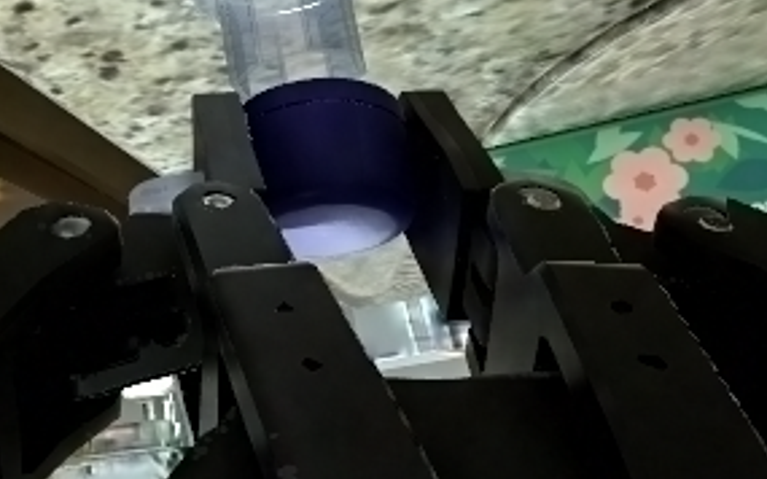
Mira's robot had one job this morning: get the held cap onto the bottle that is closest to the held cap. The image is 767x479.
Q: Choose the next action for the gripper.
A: Tilt the held cap's back end 4.3° right and 7.3° away from the camera, pivoting on its leading end. Shift the held cap 0.2 cm left and 0.3 cm towards the camera. Then push it straight on.
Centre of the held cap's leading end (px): x=316, y=120
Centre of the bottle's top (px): x=298, y=78
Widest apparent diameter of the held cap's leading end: 172 px
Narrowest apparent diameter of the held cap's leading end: 81 px
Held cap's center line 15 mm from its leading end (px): x=324, y=200
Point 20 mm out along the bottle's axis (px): x=318, y=188
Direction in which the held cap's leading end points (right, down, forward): [-0.01, -0.88, 0.48]
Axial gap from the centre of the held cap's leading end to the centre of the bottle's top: 0.7 cm
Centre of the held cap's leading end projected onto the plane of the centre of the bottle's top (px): x=309, y=83
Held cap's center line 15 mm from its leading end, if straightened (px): x=331, y=203
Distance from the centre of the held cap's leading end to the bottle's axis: 0.3 cm
